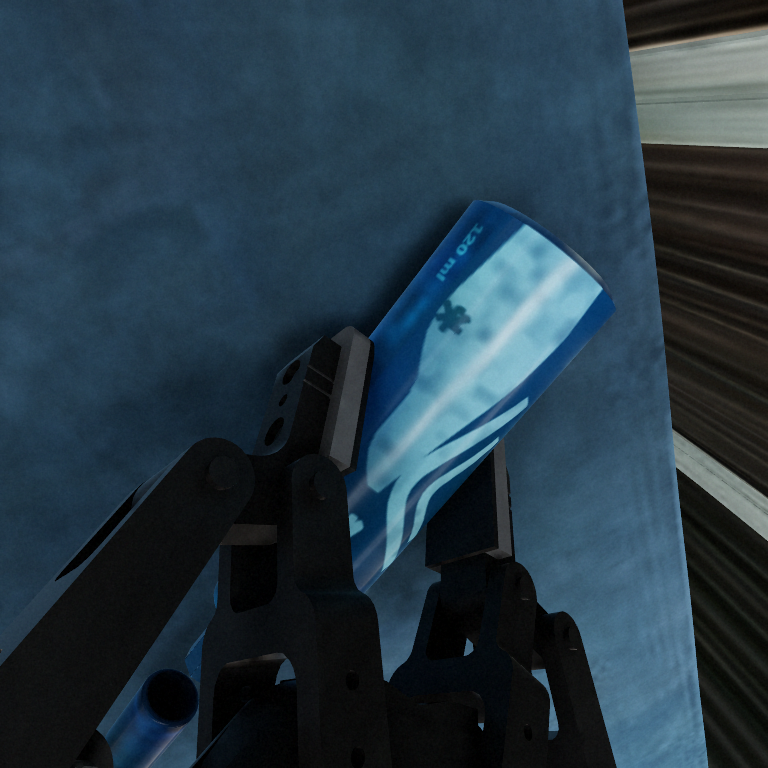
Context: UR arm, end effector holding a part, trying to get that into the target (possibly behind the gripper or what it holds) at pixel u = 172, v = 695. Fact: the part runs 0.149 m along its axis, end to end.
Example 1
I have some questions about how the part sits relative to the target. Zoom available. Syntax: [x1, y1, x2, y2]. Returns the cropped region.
[110, 590, 260, 740]
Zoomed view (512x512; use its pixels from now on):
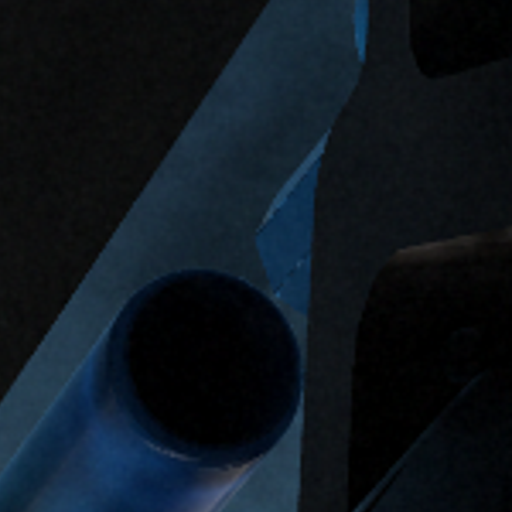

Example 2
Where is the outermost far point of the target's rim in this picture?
[260, 299]

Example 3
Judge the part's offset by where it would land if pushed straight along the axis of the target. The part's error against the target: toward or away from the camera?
Away

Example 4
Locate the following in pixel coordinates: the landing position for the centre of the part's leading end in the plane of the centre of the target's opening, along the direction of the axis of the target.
[243, 360]

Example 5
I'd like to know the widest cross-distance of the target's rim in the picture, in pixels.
174 px

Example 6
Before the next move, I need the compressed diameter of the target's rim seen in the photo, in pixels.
155 px

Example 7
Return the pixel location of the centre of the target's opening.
[212, 358]

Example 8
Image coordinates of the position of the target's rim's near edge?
[160, 423]

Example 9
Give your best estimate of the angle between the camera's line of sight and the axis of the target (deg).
43°

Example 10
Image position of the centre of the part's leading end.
[328, 254]

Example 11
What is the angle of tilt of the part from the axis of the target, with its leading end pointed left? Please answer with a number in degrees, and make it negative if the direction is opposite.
1

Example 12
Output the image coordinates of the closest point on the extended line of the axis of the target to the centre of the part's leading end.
[297, 250]
